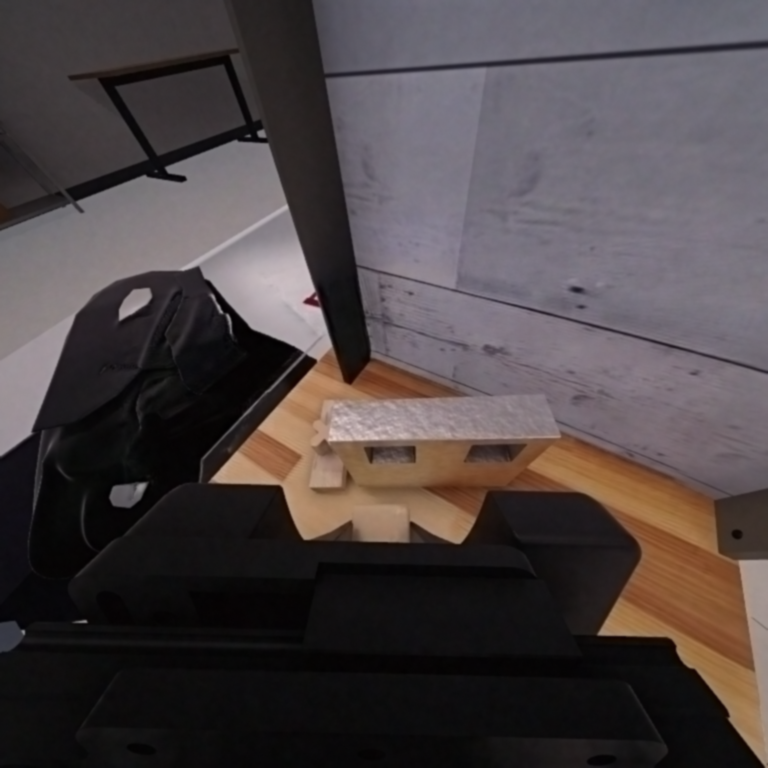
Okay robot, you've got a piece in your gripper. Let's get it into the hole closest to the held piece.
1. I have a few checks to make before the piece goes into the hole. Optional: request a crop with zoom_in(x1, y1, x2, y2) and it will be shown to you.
zoom_in(310, 420, 470, 580)
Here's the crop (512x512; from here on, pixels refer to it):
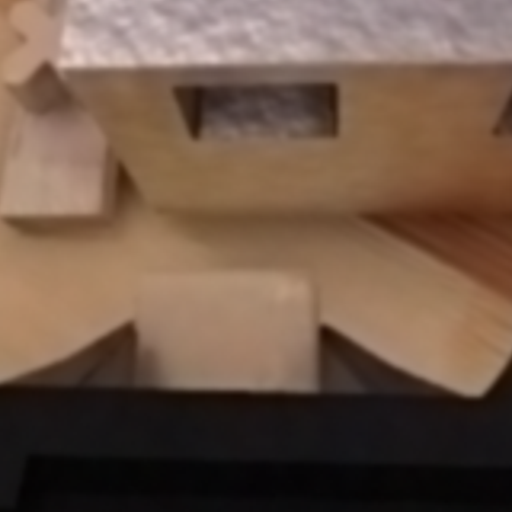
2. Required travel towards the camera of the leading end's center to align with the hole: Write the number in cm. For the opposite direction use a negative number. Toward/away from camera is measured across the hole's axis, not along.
0.06
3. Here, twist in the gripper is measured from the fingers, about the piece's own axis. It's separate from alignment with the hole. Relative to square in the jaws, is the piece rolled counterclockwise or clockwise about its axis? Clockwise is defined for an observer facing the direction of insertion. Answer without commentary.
counterclockwise
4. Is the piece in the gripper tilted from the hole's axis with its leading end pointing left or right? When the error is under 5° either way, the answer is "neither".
neither
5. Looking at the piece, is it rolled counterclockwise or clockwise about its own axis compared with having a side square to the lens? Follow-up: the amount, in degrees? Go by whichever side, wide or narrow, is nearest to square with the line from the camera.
counterclockwise, 5°
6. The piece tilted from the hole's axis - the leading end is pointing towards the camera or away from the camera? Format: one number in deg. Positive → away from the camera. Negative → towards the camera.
1
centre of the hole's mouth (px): [259, 113]
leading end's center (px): [233, 284]
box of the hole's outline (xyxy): [170, 82, 339, 140]
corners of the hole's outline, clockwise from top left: [170, 85], [339, 82], [337, 138], [192, 140]
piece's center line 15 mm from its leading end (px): [231, 380]
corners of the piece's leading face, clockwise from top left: [136, 266], [318, 267], [317, 300], [163, 299]
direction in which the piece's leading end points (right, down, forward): [0.02, -0.81, 0.59]
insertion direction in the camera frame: [0.02, -0.82, 0.58]
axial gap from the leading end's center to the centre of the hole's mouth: 3.14 cm
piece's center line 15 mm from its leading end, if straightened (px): [232, 381]
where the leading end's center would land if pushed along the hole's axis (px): [236, 114]
